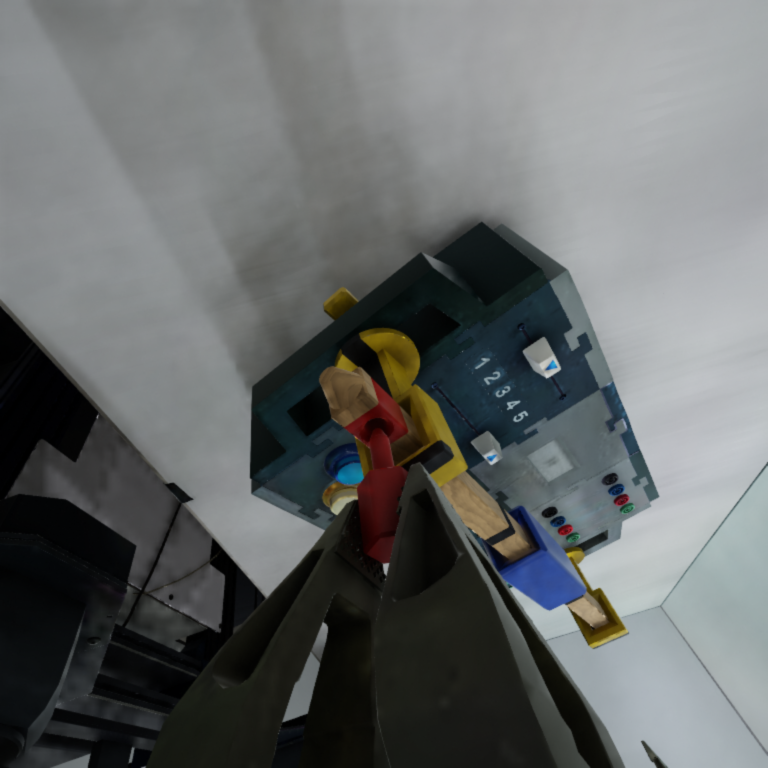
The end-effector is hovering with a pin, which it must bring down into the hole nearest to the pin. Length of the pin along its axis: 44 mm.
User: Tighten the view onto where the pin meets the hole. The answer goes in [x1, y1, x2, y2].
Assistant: [310, 410, 430, 530]
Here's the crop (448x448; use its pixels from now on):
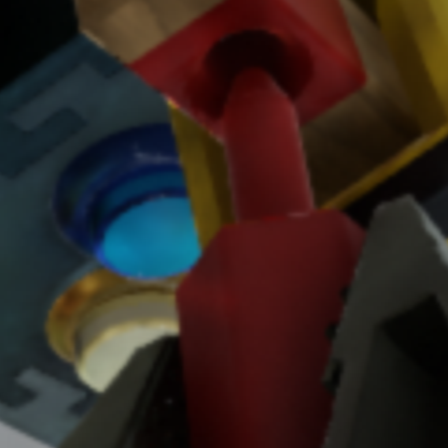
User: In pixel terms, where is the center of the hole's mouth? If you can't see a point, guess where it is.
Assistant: x=249, y=75
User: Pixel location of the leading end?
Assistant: x=251, y=77
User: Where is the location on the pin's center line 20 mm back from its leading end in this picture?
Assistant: x=281, y=250
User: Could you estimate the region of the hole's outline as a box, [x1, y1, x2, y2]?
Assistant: [191, 32, 307, 117]
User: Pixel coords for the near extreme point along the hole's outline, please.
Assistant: x=238, y=35
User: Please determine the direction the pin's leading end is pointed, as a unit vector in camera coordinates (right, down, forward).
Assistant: [-0.14, -0.65, 0.74]
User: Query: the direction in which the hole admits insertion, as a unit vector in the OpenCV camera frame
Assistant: [-0.22, -0.62, 0.75]
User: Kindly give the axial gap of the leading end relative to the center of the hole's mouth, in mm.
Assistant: 2.2
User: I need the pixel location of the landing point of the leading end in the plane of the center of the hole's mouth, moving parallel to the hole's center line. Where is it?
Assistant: x=246, y=61
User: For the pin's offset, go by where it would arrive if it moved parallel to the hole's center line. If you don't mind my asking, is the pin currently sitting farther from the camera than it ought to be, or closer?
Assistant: closer
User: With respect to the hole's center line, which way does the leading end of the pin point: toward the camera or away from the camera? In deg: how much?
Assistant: 1° toward
